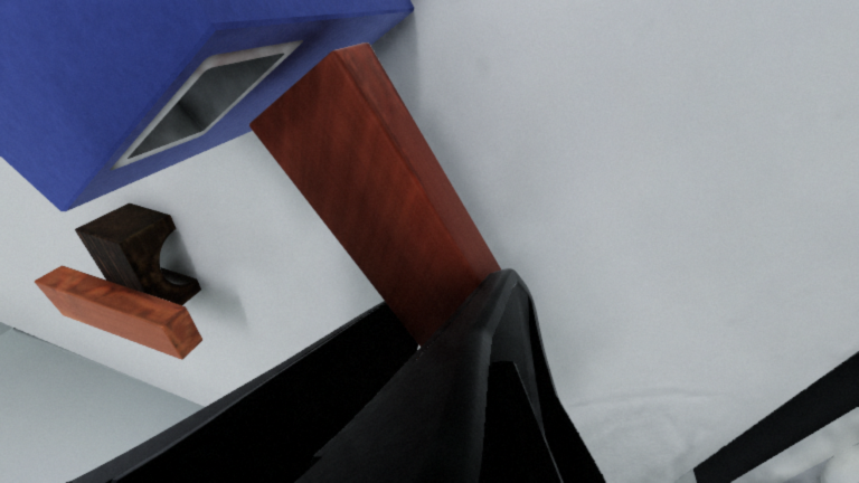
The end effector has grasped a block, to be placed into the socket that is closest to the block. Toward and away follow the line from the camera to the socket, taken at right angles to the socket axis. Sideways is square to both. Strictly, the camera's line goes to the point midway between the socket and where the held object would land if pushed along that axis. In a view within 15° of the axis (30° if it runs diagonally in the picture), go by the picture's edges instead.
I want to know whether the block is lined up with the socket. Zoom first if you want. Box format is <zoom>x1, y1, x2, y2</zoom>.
<zoom>0, 0, 480, 480</zoom>
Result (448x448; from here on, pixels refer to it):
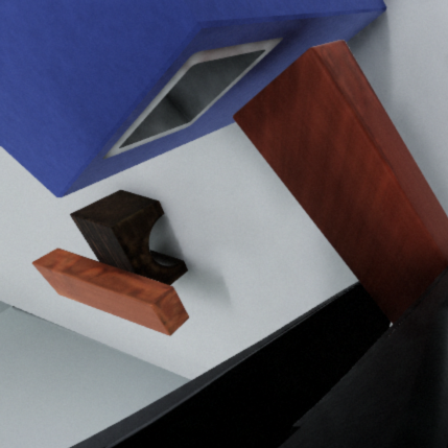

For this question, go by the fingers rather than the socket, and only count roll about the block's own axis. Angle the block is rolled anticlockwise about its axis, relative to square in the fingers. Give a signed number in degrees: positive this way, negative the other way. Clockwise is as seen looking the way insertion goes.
1

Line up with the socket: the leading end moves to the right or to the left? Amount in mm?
19.4 mm left

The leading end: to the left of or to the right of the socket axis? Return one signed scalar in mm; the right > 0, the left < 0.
19.4

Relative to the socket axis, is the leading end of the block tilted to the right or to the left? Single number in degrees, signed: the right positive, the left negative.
0
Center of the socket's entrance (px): [191, 99]
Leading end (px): [285, 78]
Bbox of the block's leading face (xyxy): [229, 37, 344, 116]
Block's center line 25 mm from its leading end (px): [347, 170]
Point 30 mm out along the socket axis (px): [281, 211]
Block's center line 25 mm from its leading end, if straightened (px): [347, 170]
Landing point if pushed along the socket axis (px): [269, 53]
